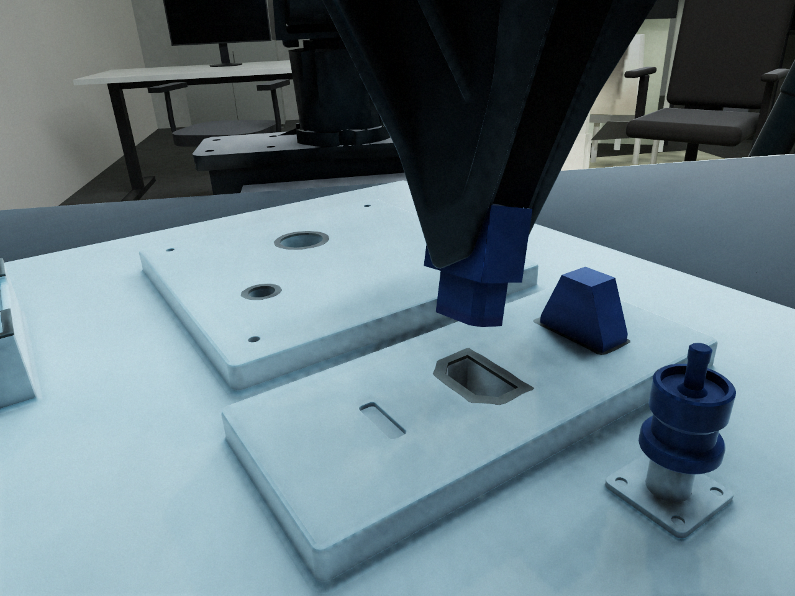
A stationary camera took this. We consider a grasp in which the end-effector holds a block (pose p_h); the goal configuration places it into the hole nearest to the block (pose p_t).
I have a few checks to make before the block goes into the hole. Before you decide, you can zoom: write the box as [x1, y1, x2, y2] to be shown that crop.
[340, 250, 570, 480]
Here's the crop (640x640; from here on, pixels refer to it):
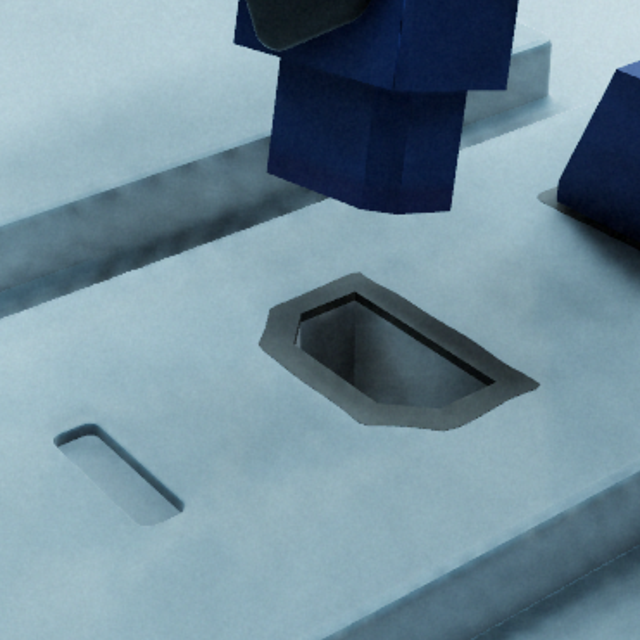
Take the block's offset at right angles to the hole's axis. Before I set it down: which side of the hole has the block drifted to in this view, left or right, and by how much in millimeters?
Left, 2.8 millimeters
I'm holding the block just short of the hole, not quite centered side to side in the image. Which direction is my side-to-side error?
Leftward.
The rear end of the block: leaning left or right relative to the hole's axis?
Right
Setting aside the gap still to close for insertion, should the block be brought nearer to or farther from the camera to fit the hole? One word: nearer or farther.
nearer
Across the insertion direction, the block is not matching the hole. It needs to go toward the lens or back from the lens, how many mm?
Toward the lens, 2.4 mm.
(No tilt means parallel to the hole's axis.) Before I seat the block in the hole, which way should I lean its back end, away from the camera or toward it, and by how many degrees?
Toward the camera, by 15 degrees.
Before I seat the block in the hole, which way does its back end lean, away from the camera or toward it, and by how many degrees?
Away from the camera, by 15 degrees.
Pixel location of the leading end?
(348, 189)
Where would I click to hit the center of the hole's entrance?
(379, 353)
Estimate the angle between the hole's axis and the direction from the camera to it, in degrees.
57
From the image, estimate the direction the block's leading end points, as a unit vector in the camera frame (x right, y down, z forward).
[-0.11, 0.98, 0.19]
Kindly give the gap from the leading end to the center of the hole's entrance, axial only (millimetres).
14.6
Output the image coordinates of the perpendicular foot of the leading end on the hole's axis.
(381, 202)
